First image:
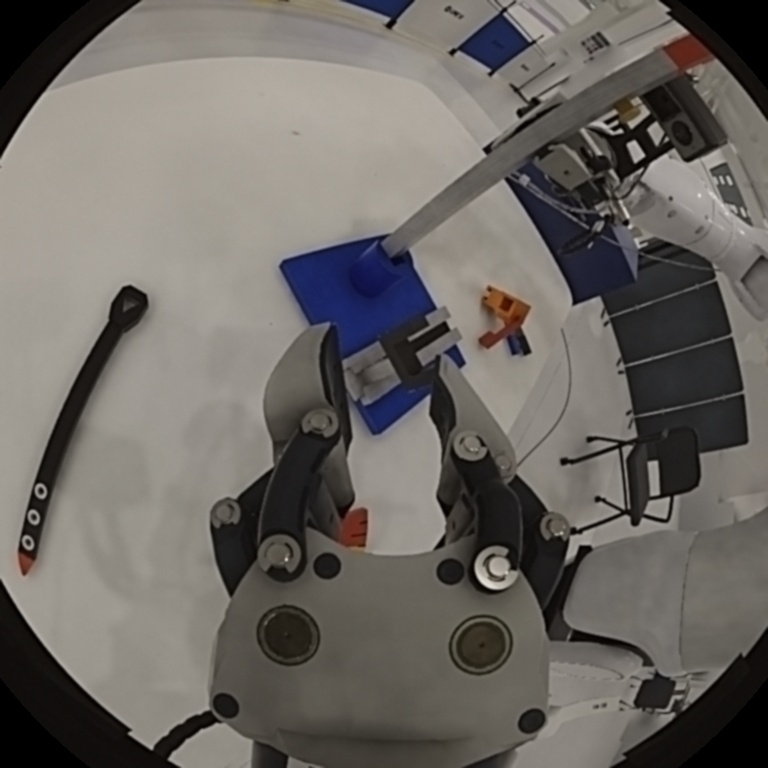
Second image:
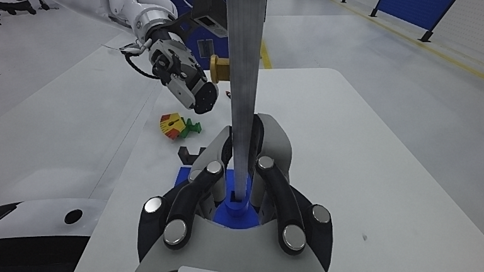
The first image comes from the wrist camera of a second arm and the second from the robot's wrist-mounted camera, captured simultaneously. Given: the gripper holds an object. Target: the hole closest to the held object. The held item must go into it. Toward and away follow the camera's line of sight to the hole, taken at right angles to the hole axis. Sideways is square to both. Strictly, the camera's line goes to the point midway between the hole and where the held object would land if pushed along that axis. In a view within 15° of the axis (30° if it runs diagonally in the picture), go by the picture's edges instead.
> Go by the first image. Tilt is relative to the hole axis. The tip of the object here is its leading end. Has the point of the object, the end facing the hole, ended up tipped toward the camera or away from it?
Toward the camera
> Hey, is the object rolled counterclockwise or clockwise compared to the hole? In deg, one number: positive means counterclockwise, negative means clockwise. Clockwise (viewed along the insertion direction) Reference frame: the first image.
1
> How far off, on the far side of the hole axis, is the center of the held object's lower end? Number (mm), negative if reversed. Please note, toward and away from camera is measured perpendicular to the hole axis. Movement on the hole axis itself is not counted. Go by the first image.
-1
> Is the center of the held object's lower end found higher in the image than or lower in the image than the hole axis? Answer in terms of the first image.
higher
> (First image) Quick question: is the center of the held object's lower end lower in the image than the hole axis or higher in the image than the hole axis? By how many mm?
higher, 6 mm
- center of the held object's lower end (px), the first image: (390, 249)
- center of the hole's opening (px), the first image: (395, 255)
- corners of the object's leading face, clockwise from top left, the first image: (380, 243), (391, 240), (400, 255), (389, 259)
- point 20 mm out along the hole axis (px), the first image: (412, 242)
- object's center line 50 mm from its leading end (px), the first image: (436, 212)
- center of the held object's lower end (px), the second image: (240, 194)
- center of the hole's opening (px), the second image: (236, 196)
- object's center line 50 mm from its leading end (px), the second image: (240, 180)
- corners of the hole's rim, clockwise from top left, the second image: (231, 191), (241, 191), (241, 202), (230, 201)
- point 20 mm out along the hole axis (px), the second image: (235, 191)
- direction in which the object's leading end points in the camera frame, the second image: [-0.02, 0.63, 0.78]
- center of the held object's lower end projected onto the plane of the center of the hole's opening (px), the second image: (240, 194)
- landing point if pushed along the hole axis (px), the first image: (389, 250)
